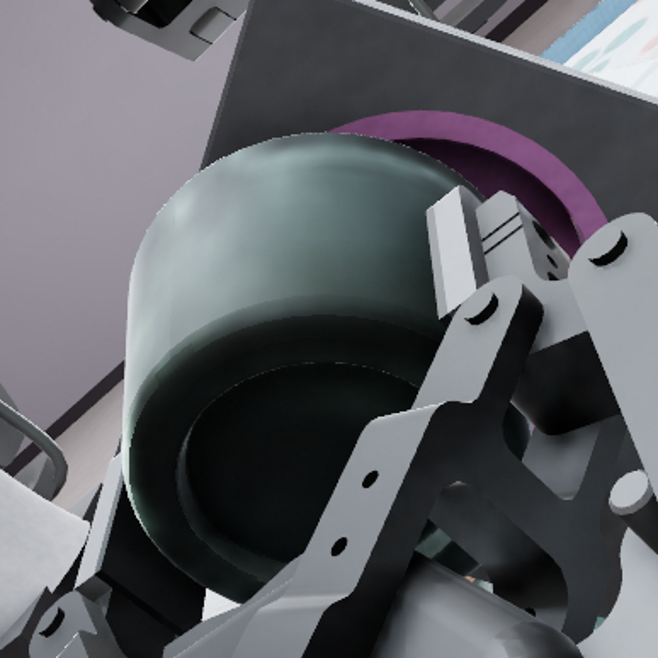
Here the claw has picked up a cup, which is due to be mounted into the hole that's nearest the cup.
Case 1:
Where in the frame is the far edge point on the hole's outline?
[422, 482]
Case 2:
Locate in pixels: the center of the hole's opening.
[416, 319]
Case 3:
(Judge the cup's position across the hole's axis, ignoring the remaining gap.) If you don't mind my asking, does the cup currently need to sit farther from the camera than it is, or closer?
farther
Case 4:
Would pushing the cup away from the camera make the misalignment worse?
No
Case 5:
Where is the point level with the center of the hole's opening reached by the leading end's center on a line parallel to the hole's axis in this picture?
[330, 279]
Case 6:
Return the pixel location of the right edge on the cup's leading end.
[528, 307]
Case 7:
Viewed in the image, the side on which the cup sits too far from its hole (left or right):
Left
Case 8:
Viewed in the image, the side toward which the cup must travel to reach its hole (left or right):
Right
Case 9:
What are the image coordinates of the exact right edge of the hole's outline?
[600, 309]
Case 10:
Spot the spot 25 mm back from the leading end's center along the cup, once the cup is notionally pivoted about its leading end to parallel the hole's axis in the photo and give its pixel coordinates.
[324, 363]
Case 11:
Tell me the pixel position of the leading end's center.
[327, 317]
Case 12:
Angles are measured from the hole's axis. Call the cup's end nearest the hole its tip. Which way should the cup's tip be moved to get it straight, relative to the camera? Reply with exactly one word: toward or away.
away
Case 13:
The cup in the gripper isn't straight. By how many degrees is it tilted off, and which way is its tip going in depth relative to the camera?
14°, tip toward the camera
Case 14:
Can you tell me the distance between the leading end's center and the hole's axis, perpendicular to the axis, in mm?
21
